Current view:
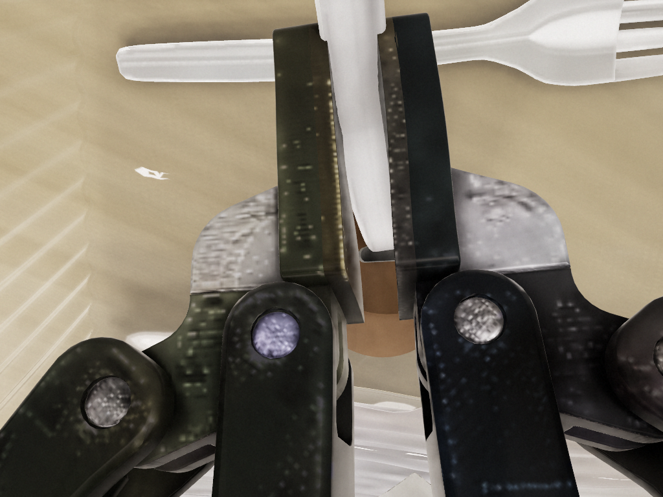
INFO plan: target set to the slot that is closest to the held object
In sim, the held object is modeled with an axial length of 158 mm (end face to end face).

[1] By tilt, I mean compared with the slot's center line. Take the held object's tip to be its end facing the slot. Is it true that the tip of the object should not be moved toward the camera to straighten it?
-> No

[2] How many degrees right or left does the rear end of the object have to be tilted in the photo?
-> 7° right.
